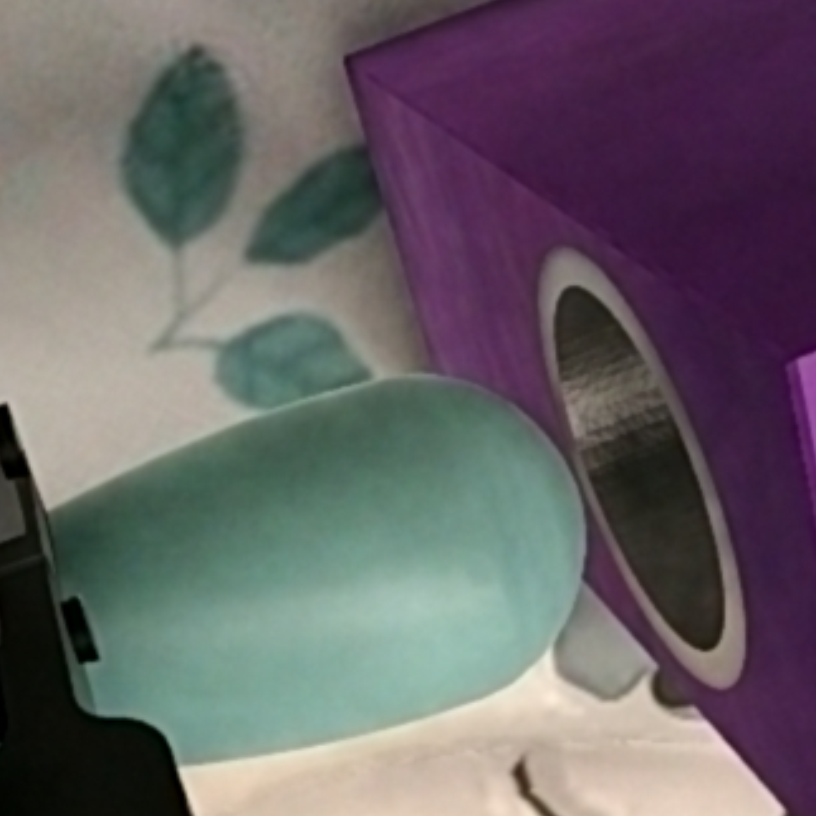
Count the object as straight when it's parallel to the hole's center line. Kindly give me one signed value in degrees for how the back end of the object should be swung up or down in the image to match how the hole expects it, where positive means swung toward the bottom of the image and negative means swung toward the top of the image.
+5°
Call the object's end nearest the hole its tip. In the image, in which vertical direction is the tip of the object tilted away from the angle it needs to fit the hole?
Down
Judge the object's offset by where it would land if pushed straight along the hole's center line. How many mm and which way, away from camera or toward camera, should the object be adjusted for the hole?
2.1 mm away from the camera.
